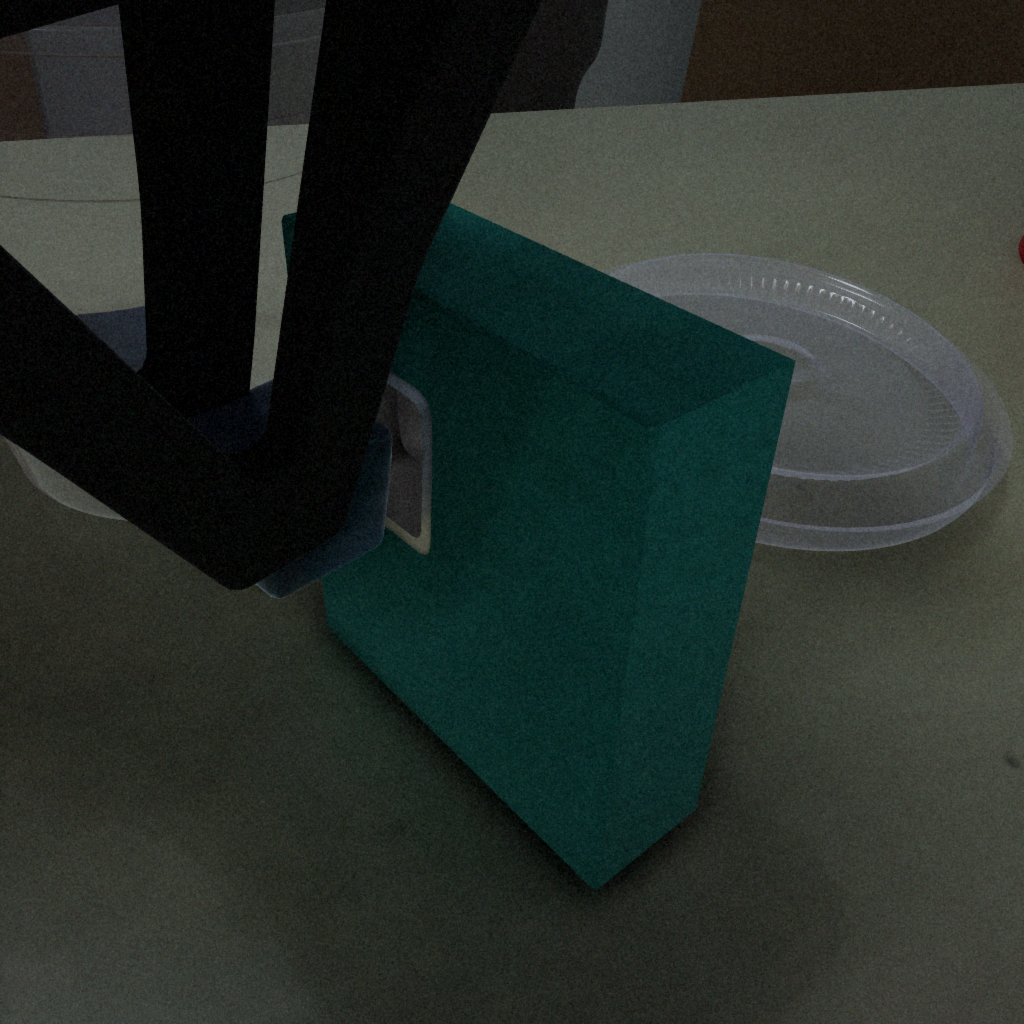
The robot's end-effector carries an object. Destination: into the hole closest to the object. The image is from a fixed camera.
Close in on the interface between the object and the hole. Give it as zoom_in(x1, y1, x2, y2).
zoom_in(280, 260, 650, 630)
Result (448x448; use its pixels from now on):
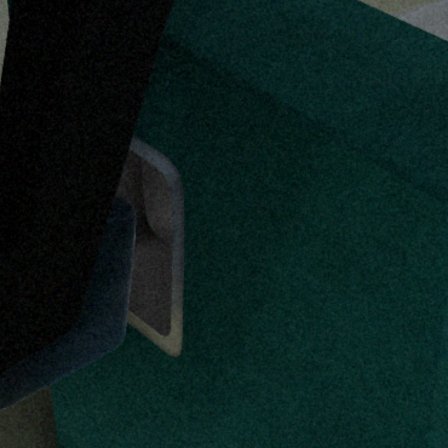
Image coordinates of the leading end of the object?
[81, 236]
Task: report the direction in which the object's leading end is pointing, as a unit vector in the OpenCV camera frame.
[0.66, -0.41, 0.62]
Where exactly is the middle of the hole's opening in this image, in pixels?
[112, 222]
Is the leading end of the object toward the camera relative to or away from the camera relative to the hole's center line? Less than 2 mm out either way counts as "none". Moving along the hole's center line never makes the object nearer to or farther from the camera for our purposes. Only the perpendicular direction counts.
none
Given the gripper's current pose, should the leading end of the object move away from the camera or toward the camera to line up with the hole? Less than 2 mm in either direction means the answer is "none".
none
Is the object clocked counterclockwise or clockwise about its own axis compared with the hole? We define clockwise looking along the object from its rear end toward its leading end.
clockwise
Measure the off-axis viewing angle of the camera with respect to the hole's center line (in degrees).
63
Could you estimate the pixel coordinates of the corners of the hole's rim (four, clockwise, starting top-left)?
[48, 94], [170, 176], [176, 350], [64, 258]
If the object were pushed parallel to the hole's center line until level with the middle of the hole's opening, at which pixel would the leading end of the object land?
[110, 224]
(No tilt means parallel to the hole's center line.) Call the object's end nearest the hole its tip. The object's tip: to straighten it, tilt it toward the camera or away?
Toward, by 7°.
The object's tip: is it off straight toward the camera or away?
Away, by 7°.
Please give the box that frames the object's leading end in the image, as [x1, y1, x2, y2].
[19, 125, 144, 345]
